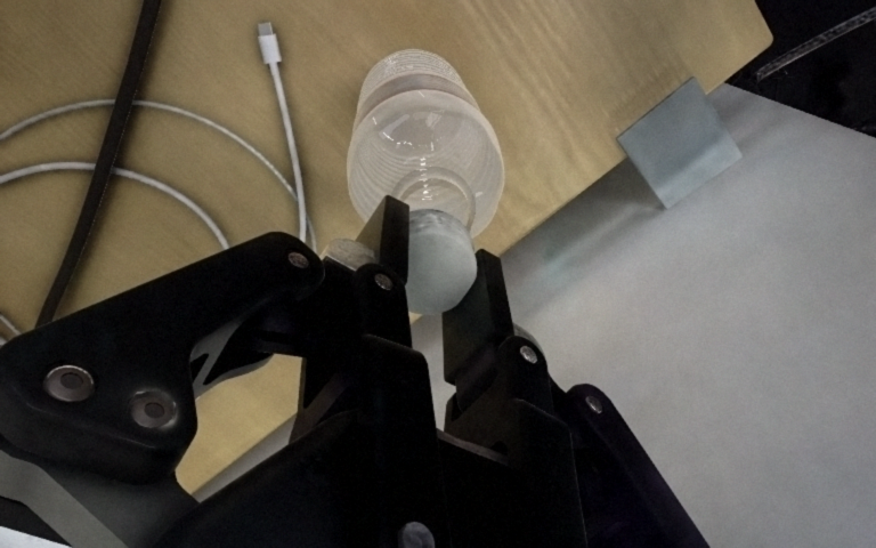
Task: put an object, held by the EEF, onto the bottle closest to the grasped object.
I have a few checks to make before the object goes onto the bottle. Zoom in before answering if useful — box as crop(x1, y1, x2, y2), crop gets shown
crop(280, 150, 480, 350)
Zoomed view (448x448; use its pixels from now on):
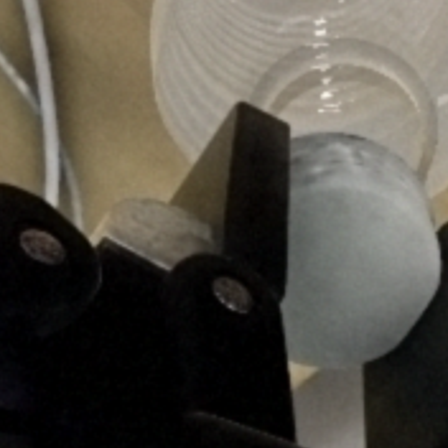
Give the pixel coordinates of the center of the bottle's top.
(342, 143)
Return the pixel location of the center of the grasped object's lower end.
(324, 236)
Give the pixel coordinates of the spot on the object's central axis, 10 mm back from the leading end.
(333, 270)
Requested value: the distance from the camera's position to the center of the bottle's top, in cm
20.1 cm
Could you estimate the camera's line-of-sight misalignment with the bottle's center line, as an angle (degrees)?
23
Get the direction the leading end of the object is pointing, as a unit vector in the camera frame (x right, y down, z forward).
[-0.13, -0.45, 0.89]
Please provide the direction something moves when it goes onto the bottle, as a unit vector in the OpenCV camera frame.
[-0.08, -0.47, 0.88]
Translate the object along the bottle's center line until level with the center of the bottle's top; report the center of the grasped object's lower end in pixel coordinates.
(311, 135)
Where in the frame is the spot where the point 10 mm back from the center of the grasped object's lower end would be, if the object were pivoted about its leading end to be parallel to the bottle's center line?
(329, 272)
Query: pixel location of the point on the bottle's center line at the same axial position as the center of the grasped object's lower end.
(360, 244)
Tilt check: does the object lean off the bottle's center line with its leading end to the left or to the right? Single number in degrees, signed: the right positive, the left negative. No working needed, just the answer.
-3
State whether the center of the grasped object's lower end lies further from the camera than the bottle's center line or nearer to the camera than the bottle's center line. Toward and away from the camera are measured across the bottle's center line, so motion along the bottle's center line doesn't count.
nearer
